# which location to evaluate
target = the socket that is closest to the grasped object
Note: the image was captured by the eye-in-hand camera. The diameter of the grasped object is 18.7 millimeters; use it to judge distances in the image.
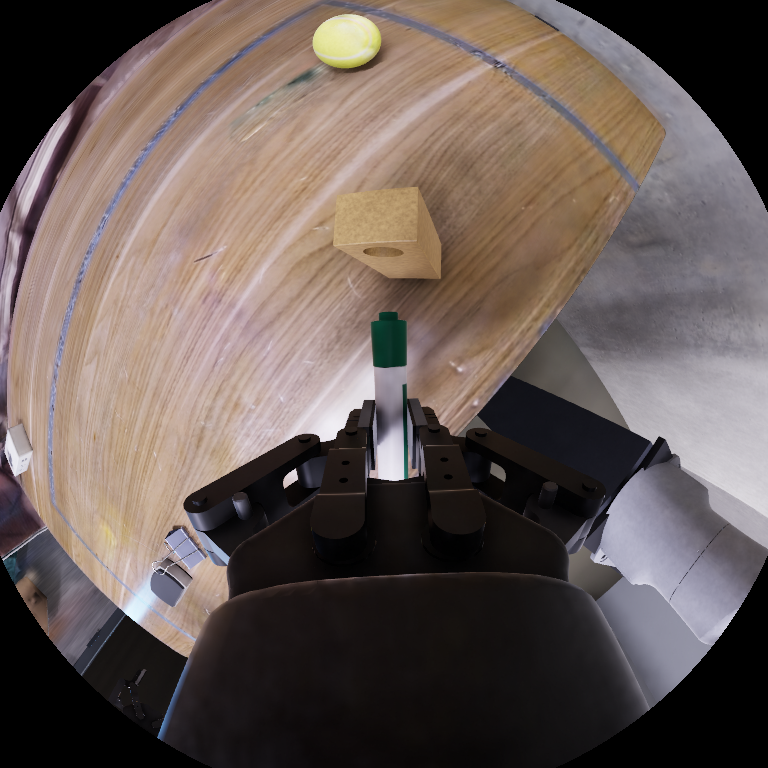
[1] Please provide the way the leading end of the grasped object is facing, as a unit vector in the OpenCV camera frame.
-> [-0.03, -0.99, -0.13]

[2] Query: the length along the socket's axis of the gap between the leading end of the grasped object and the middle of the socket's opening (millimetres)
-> 31 mm

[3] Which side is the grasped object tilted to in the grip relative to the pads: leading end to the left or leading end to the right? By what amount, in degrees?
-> 0°

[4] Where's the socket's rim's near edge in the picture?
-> [383, 247]

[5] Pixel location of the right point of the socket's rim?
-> [403, 253]

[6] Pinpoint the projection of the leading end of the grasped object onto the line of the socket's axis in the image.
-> [381, 312]

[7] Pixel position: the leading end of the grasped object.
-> [388, 312]

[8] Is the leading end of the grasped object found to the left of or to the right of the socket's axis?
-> Right

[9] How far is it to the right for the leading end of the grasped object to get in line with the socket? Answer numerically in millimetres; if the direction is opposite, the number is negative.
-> -4

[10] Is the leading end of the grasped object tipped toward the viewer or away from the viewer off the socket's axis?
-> Away

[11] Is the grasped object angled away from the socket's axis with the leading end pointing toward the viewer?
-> No

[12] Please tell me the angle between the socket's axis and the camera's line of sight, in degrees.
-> 75°

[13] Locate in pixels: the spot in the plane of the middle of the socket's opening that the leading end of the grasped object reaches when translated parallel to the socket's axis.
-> [390, 252]

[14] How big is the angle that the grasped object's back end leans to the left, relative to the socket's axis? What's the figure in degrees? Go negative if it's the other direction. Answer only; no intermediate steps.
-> -4

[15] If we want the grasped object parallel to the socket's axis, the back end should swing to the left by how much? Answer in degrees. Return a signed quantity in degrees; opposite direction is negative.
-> 4

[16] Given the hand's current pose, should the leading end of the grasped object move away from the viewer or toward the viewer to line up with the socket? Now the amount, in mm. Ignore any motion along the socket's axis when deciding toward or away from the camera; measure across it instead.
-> 0 mm

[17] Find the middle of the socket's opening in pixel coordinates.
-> [383, 252]
